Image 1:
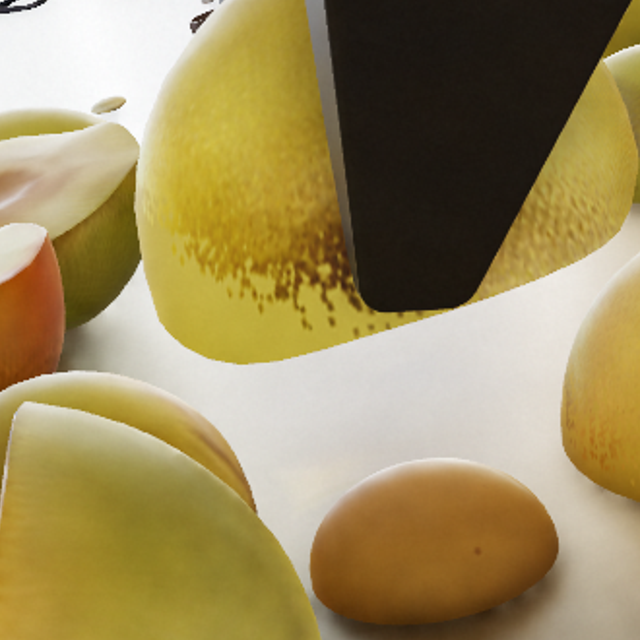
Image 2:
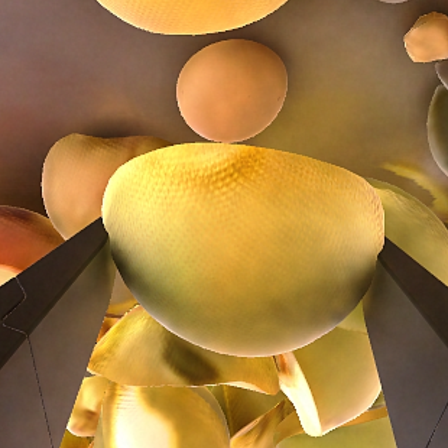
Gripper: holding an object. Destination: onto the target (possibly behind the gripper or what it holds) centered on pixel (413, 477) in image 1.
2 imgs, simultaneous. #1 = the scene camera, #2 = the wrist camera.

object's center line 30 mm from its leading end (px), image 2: (235, 340)
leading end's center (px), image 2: (239, 217)
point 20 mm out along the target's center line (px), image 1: (383, 338)
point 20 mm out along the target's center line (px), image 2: (227, 180)
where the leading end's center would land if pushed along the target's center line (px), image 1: (439, 481)
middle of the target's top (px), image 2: (230, 122)
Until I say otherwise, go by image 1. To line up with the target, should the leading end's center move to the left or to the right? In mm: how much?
left, 3.2 mm
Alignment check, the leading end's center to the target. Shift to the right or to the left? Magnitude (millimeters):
left, 3.2 mm
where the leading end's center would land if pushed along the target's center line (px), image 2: (242, 116)
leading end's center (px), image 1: (389, 236)
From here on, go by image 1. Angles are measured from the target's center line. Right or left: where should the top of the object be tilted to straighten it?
right
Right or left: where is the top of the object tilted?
left
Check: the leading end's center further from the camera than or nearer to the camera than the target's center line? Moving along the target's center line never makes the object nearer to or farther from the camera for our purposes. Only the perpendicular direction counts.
nearer
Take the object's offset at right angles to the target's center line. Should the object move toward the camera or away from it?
away
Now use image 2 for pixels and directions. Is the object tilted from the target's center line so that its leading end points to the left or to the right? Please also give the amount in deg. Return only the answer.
right, 1°
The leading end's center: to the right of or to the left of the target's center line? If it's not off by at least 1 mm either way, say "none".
right
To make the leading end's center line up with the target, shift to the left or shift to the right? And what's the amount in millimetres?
left, 3.2 mm
